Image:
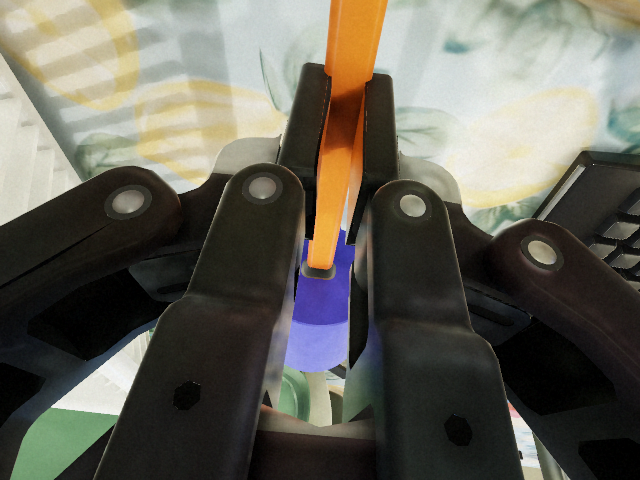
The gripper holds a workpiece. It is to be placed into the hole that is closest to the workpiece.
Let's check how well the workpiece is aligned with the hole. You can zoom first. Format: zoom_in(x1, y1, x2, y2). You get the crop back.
zoom_in(280, 200, 390, 310)
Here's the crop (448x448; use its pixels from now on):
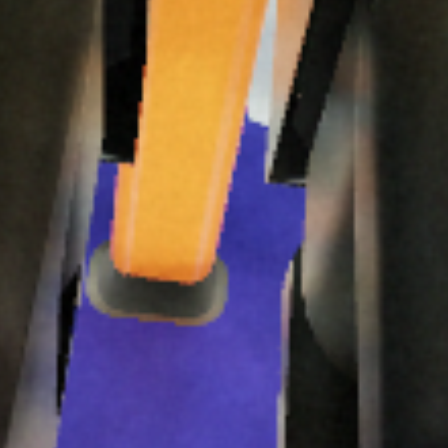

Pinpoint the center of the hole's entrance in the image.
(157, 280)

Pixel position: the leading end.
(161, 259)

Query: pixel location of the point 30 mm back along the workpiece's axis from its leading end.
(186, 89)

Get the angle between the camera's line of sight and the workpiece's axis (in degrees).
31.0°

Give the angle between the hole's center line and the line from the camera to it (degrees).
34.8°

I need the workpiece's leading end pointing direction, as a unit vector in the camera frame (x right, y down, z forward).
[-0.08, 0.57, 0.82]

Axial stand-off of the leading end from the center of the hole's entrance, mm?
1.8 mm

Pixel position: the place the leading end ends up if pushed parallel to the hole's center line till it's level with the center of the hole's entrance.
(160, 269)

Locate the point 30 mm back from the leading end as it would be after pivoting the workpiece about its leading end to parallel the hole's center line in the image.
(186, 69)

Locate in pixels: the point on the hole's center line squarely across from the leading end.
(158, 271)

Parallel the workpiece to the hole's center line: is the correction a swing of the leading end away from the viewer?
No

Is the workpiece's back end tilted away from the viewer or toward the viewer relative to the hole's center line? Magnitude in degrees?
Toward, 4.7°

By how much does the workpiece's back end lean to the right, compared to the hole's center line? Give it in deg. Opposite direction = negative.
0.6

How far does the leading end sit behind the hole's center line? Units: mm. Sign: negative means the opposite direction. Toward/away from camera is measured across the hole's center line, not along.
1.5

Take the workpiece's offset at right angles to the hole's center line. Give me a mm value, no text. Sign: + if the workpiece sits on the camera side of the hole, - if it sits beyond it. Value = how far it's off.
-1.5
